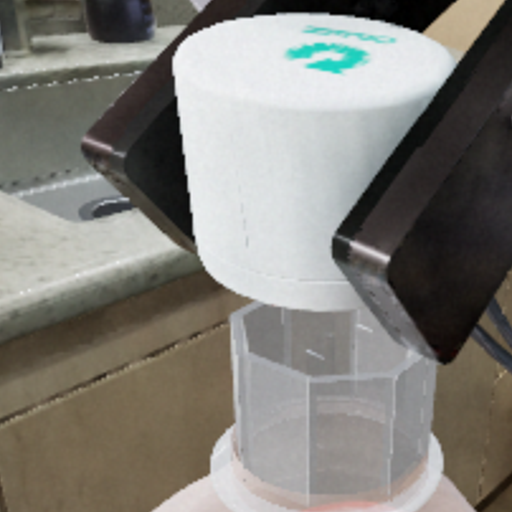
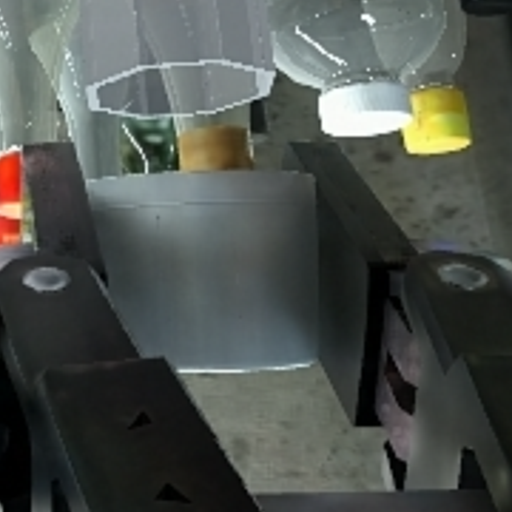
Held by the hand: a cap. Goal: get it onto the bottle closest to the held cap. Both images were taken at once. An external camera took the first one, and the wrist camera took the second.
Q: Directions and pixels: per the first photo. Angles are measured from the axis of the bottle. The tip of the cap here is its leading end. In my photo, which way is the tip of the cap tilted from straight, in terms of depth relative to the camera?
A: Away from the camera
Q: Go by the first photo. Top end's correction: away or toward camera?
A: away
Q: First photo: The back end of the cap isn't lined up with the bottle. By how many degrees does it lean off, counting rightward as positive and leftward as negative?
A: -6°
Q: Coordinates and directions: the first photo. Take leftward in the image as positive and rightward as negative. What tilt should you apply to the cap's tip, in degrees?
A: 6°
